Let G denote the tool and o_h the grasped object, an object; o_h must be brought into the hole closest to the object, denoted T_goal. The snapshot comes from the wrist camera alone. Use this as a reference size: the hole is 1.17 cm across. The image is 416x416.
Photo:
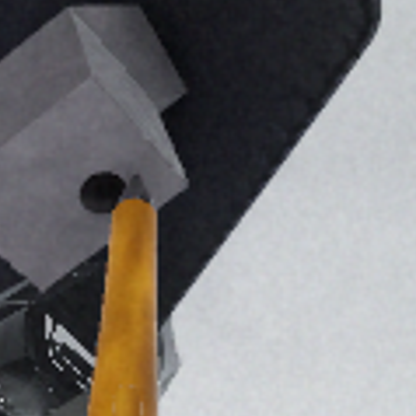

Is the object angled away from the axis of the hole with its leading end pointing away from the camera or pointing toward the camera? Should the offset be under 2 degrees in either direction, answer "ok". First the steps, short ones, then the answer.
Leading end at (136, 178)
50 mm back along its center line: (130, 303)
If it were straight, that would be at (180, 309)
The difference has a component of 16.7 px toward the camera
At about 3.97 px/mm, that's 16.7 / 3.97 = 4.2 mm
Its tail end leans asin(4.2 / 50) = 5° that way, so its leading end points away from the camera
Answer: Away
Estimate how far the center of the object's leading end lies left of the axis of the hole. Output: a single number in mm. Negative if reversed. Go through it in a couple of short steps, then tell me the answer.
Leading end at (136, 178), hole at (103, 193)
Gap along the axis ≈ 0.4 mm
Pushed straight in, it lands at (136, 177)
Its miss has a component of 36.1 px right
Scale that way ≈ 4.19 px/mm
Offset = 36.1 / 4.19 = 8.6 mm
Answer: -8.6
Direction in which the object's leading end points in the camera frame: [0.09, -0.61, 0.78]
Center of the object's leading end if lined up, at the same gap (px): (103, 194)
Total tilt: 11 degrees
